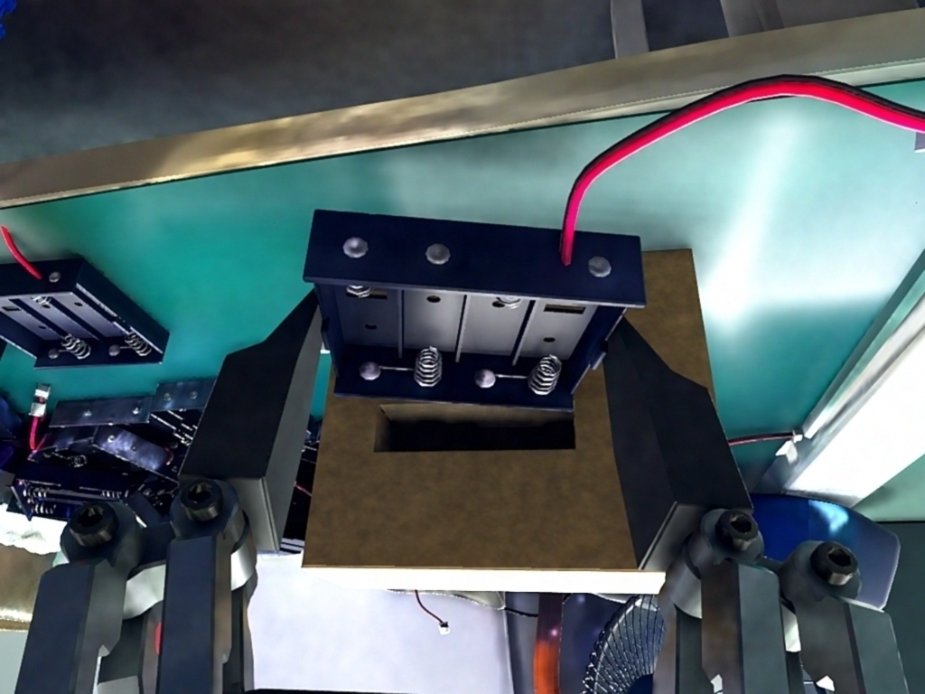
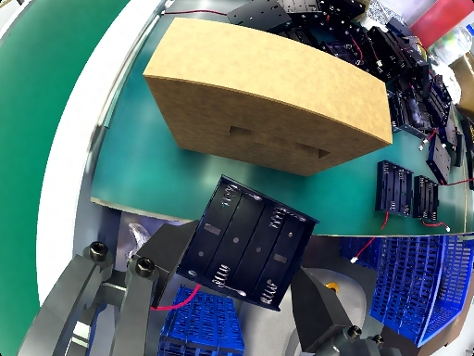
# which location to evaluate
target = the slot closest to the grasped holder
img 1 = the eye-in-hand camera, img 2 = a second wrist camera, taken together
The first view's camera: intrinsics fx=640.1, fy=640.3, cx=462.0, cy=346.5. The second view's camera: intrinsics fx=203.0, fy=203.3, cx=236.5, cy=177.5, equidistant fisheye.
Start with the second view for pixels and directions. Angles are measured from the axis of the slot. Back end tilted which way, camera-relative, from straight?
Toward the camera.
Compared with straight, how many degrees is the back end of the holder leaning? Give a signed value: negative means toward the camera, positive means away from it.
-5.7°
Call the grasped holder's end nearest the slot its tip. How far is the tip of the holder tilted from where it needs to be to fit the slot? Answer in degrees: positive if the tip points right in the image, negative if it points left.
+12.7°
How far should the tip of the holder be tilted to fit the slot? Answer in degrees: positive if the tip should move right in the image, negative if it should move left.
-12.7°
